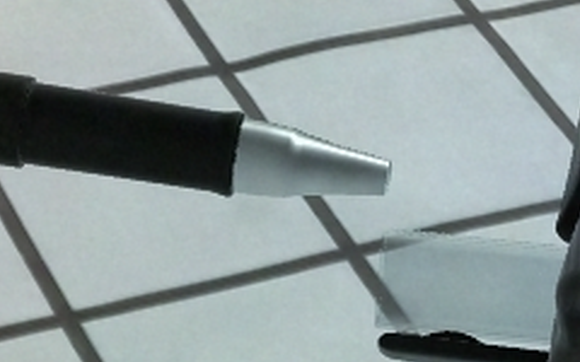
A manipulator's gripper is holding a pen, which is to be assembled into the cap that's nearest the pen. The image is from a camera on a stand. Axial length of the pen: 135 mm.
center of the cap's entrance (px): (380, 278)
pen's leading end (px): (390, 178)
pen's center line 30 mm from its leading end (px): (93, 133)
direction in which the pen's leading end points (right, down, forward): [0.99, 0.16, -0.07]
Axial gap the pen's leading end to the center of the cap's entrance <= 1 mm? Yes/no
yes
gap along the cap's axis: 0.4 mm
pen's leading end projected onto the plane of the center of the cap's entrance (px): (394, 178)
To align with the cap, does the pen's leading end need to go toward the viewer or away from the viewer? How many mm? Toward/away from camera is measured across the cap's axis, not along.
Hard to tell from this view: probably between 18.0 mm toward and 1.0 mm toward. A closer look or another angle would help.
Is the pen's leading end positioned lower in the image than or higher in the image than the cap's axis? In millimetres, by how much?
higher, 9.8 mm
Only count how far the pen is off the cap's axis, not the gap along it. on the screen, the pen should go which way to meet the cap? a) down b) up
a
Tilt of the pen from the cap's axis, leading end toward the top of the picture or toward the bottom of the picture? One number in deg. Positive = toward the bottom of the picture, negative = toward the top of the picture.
3
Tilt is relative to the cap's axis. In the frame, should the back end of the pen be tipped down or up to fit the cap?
down
